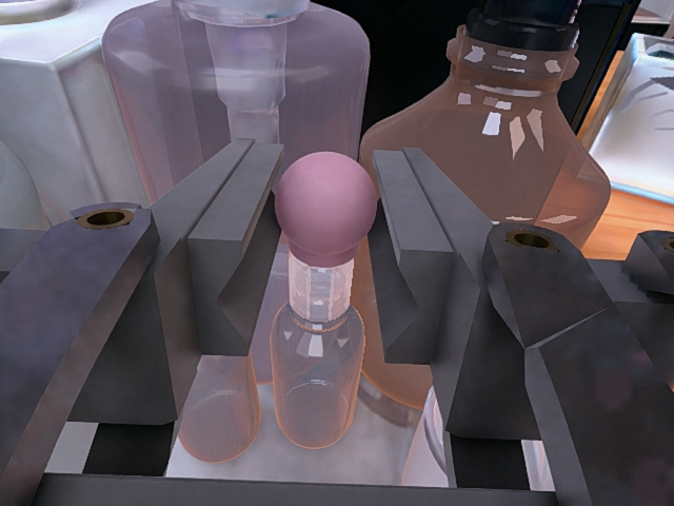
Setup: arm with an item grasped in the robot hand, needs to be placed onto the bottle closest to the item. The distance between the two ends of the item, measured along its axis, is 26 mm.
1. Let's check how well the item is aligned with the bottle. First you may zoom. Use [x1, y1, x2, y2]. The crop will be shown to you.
[250, 120, 440, 310]
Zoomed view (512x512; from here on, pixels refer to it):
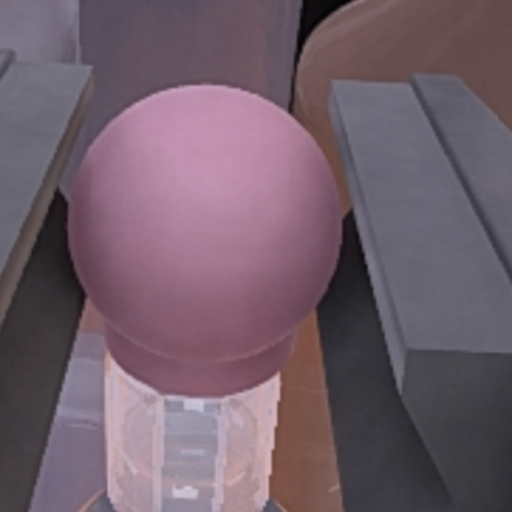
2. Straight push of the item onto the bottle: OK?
Yes. It's lined up and straight, so slide it straight on.
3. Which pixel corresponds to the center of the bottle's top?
(195, 345)
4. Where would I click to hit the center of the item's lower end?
(199, 332)
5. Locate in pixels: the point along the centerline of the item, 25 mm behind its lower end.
(211, 111)
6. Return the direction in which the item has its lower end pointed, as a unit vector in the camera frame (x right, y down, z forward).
[-0.06, 0.74, 0.67]
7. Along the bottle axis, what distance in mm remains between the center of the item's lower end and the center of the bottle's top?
1.7 mm
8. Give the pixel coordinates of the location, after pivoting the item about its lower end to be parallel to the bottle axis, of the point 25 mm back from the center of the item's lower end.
(210, 111)
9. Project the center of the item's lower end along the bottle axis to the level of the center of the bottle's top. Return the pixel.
(199, 344)
